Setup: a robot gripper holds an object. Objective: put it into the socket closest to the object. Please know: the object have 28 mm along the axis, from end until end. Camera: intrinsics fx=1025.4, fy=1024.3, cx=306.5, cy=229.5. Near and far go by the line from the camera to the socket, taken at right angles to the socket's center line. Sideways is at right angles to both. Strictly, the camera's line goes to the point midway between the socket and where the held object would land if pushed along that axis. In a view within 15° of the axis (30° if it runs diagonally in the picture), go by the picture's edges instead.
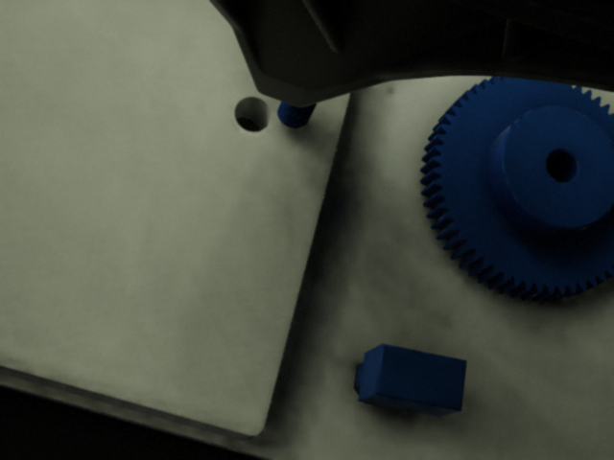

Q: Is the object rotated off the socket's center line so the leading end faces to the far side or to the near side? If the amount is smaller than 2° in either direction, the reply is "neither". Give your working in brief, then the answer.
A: If it were straight, the object would be seen about 25° from end-on
It's seen about 32° from end-on
Its tail end leans 32 - 25 = 7° to the far side, so its leading end points to the near side
=> near side
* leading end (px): (293, 114)
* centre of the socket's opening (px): (253, 114)
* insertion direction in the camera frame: [-0.23, 0.26, 0.94]
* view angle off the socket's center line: 24°
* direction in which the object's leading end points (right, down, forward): [-0.24, 0.38, 0.90]
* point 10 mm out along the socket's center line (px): (260, 98)
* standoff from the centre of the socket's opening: 2.7 mm
